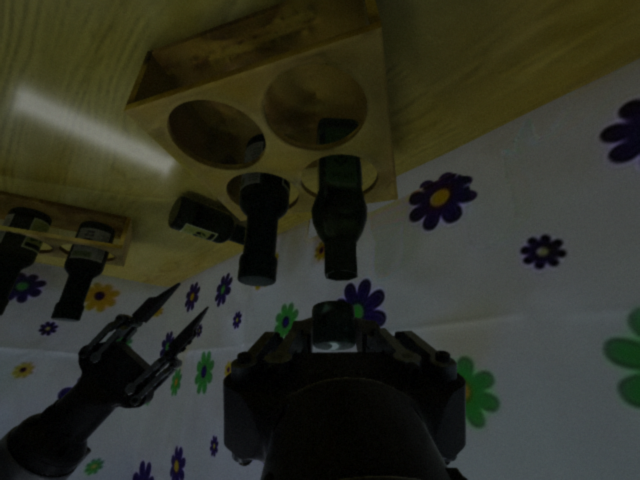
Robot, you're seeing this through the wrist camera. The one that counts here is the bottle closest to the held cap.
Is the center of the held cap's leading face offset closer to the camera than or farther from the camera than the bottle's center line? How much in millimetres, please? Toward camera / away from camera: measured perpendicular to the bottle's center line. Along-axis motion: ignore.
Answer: Unclear from this view: somewhere between 3 mm closer and 8 mm farther. A closer look or another angle would help.
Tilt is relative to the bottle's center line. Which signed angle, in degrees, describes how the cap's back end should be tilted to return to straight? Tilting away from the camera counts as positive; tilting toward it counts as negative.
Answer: +7°
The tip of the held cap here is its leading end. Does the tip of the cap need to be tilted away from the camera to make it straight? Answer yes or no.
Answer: no
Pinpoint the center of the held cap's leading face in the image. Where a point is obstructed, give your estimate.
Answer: (333, 306)
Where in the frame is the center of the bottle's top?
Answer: (341, 275)
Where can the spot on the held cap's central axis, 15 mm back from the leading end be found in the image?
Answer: (333, 326)
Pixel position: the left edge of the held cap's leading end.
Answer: (312, 307)
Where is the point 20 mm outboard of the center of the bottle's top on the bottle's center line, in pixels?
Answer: (342, 301)
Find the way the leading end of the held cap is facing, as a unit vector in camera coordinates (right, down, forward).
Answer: [0.00, -0.85, 0.53]
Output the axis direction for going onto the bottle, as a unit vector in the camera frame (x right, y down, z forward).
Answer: [0.00, -0.90, 0.43]
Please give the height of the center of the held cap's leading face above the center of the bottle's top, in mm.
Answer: 22
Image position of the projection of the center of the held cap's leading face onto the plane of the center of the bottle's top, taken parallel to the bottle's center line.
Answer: (332, 278)
